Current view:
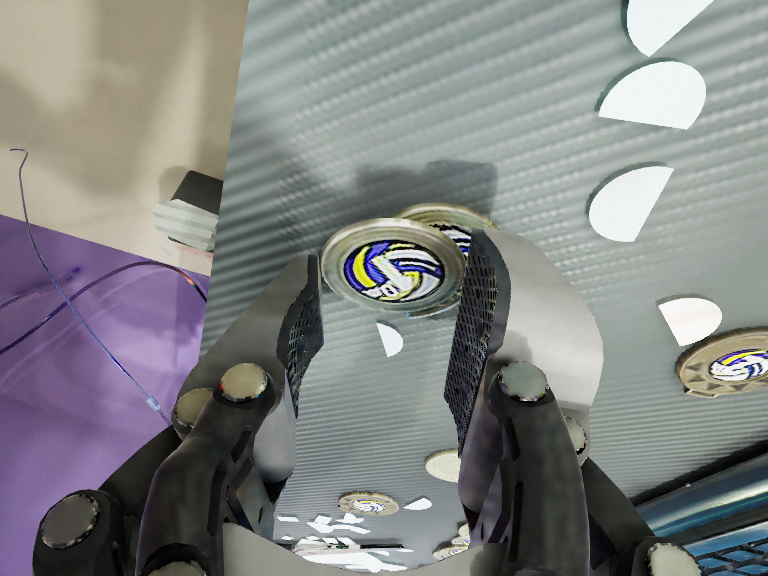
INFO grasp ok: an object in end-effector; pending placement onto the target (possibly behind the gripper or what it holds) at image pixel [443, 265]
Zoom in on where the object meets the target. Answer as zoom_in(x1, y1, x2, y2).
zoom_in(150, 0, 550, 400)
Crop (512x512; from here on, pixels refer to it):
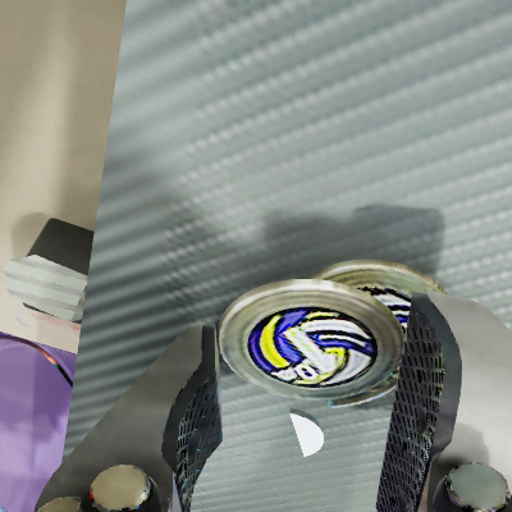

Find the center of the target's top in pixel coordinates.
(375, 339)

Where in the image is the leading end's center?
(316, 347)

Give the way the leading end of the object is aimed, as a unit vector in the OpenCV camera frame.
[0.06, -0.81, 0.58]

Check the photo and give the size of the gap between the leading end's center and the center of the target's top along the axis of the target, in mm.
5 mm

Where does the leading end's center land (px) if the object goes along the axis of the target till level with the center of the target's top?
(317, 330)

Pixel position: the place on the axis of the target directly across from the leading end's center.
(374, 356)

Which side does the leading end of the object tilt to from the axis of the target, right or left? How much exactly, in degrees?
Left, 1°

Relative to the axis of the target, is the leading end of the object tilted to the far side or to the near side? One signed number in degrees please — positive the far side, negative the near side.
-6

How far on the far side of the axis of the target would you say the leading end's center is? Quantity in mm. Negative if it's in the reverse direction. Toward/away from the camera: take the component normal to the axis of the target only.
-2

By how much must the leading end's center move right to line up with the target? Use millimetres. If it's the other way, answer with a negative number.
13

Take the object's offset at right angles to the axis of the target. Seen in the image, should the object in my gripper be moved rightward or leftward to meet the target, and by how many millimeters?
Rightward, 13 mm
